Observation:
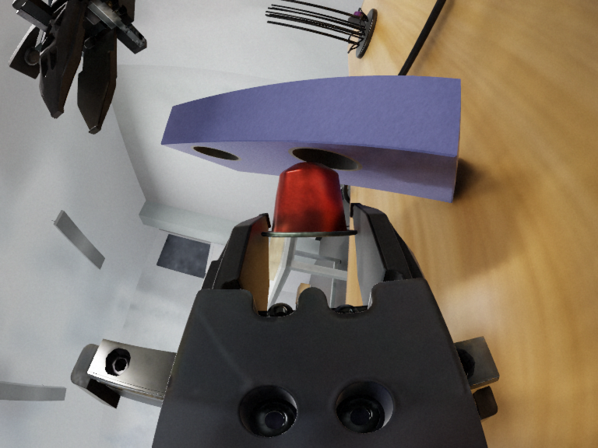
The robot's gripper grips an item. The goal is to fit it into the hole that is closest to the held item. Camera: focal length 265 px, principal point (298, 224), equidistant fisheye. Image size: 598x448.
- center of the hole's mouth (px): (325, 159)
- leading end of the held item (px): (308, 165)
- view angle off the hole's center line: 76 degrees
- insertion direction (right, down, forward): [0.22, -0.97, -0.02]
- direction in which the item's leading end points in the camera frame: [-0.02, -1.00, 0.00]
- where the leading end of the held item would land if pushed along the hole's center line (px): (310, 154)

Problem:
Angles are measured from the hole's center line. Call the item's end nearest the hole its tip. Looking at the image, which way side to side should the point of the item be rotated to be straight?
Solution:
Right

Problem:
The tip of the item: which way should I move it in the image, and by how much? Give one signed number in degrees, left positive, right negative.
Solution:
-14°

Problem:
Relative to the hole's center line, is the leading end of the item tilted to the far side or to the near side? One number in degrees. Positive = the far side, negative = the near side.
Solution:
1

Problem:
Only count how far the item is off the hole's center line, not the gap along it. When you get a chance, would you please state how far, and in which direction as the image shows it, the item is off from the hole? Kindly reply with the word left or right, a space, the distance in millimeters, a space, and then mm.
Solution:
left 6 mm
